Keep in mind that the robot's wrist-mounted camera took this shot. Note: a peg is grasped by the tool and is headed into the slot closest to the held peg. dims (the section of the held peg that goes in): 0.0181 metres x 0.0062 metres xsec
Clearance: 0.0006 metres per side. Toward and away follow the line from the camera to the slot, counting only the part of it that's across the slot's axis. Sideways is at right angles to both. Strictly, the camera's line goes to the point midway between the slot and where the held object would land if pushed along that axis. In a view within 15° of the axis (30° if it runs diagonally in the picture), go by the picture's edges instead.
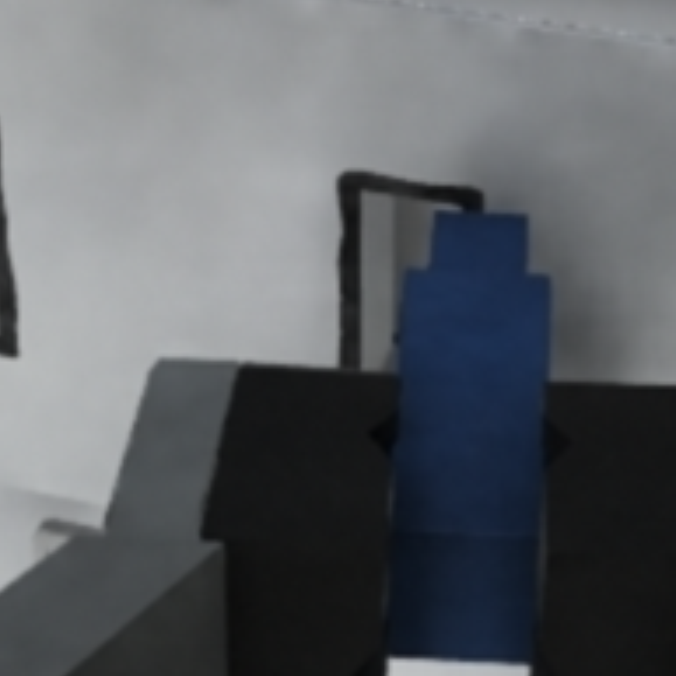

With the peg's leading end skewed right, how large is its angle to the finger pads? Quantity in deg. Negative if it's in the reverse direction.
0.5

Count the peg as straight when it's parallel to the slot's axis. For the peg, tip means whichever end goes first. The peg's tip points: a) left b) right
a

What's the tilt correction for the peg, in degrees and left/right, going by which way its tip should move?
11.7° right

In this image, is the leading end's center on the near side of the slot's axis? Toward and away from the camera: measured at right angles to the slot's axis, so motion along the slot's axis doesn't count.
Yes

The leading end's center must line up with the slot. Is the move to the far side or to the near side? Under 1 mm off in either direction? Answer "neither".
Far side

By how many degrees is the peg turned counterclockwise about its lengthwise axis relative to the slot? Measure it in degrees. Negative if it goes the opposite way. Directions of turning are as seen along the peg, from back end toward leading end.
-0.4

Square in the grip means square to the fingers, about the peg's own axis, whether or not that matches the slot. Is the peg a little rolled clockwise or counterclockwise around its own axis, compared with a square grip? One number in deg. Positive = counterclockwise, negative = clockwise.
0.1
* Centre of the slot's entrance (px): (409, 314)
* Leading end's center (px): (475, 323)
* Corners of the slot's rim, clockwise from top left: (359, 189), (466, 207), (457, 433), (357, 414)
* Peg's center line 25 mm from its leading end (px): (461, 594)
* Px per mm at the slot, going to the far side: 11.3
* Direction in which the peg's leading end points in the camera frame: [0.02, -0.43, 0.90]
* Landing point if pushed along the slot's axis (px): (483, 305)
